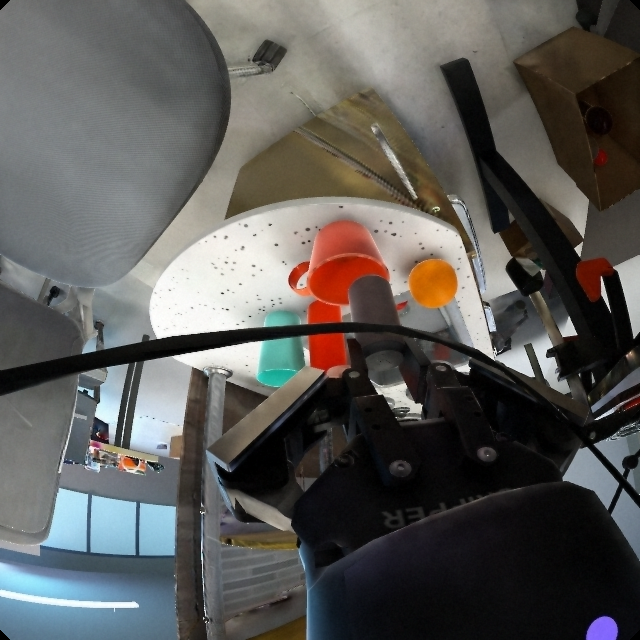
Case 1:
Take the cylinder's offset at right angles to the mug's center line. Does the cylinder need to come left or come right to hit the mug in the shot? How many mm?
Left, 13 mm

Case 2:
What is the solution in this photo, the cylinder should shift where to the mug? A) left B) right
A

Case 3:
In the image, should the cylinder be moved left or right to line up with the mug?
Left

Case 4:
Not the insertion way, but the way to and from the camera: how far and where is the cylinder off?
11 mm too close to the camera

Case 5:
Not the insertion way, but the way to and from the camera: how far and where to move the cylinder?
11 mm farther from the camera

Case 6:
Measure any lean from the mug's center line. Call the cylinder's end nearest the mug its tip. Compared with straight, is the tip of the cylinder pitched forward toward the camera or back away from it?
The tip is pitched back away from the camera.

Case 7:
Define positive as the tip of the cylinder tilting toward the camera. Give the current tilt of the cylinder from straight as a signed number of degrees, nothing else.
-6

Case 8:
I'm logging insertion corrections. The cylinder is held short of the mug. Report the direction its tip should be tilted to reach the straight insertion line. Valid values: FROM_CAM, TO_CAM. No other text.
TO_CAM
